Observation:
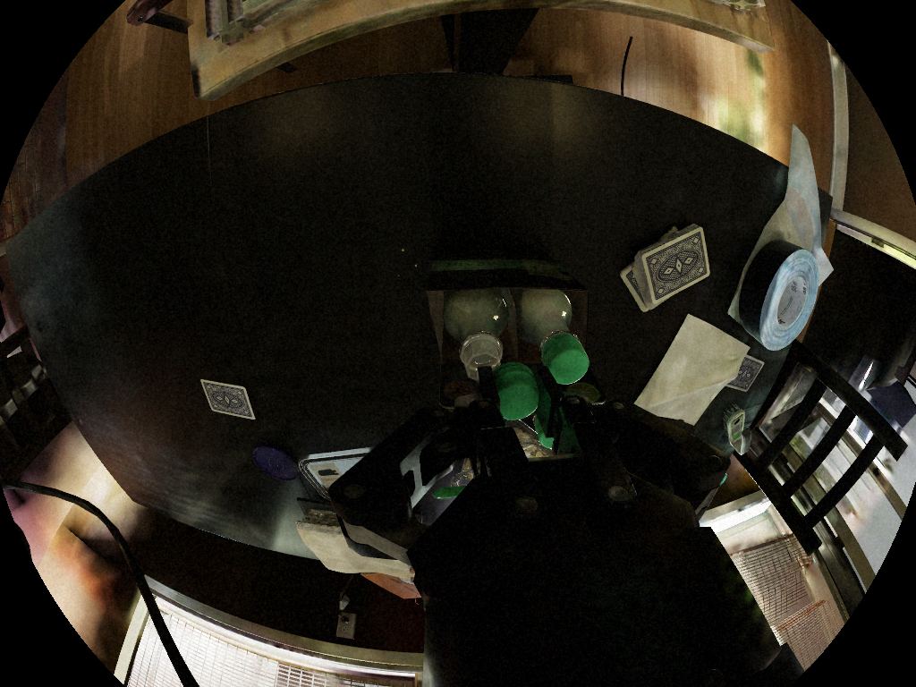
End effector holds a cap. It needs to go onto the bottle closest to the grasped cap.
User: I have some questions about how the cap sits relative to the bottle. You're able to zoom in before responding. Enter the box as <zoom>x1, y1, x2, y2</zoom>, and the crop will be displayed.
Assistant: <zoom>440, 290, 590, 440</zoom>
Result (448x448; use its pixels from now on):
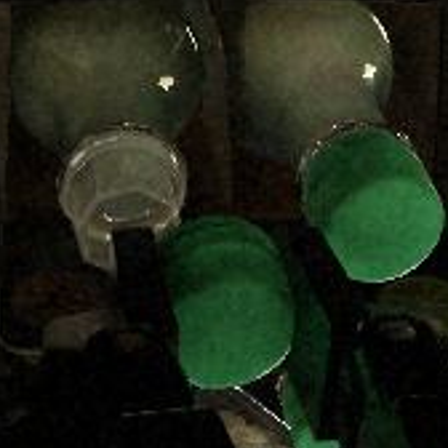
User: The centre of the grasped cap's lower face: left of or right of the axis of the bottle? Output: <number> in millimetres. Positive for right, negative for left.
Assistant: 13.3
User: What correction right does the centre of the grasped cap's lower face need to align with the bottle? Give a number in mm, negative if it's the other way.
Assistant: -13.3
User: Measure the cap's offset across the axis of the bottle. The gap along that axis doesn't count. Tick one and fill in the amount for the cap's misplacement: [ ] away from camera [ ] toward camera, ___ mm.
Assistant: Away from camera, 5.1 mm
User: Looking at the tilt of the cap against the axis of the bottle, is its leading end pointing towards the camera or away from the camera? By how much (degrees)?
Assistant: 0 deg
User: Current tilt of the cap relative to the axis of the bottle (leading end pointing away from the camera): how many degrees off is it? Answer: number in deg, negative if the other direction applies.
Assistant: 0
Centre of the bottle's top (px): (129, 231)
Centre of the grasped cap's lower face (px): (210, 272)
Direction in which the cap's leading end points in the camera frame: [-0.02, -0.50, 0.87]
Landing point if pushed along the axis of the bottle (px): (202, 239)
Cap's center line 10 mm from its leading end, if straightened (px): (219, 306)
